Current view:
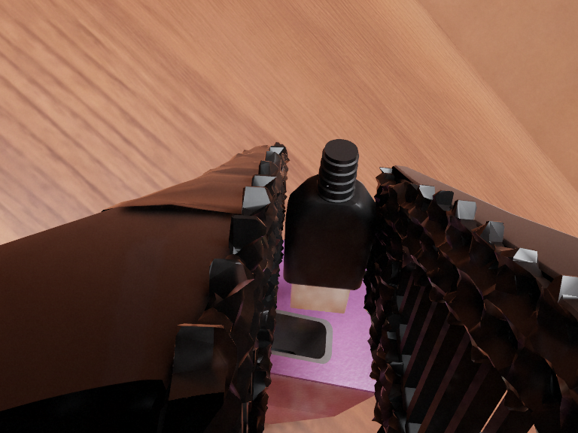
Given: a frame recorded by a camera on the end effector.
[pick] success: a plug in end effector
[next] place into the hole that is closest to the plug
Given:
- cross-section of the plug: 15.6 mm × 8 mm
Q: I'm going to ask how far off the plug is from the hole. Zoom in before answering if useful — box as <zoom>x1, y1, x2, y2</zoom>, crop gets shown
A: <zoom>180, 83, 530, 433</zoom>
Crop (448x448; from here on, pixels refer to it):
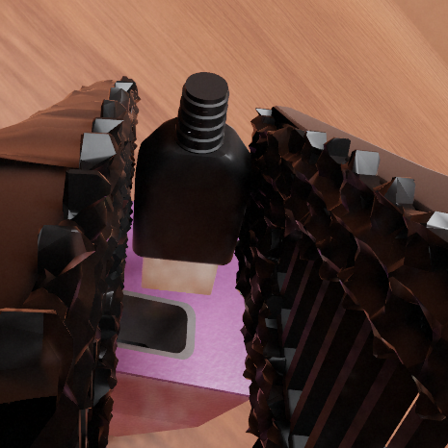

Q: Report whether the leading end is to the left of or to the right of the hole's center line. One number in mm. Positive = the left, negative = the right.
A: -0.5

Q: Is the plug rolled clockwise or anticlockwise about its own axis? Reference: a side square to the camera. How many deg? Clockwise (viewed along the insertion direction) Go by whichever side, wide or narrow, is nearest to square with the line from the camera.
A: Anticlockwise, 4°

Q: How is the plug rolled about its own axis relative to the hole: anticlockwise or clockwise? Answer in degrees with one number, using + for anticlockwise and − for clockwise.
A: -1

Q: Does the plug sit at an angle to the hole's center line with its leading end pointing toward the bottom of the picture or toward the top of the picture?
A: Down

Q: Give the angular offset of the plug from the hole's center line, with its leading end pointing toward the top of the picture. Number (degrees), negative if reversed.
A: -8

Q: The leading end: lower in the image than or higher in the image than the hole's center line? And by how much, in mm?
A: Higher, 1.5 mm

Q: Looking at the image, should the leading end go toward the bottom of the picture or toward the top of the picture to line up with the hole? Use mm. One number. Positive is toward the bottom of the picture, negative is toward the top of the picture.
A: 1.5

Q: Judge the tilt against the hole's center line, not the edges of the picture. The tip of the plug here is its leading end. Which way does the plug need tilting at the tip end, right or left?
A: Left

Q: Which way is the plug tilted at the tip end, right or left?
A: Right
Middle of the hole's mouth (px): [145, 322]
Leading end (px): [176, 280]
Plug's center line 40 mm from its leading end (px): [203, 106]
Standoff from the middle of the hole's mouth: 18.2 mm
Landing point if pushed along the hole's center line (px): [147, 315]
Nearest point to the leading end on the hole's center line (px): [174, 288]
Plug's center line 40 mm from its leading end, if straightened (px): [285, 149]
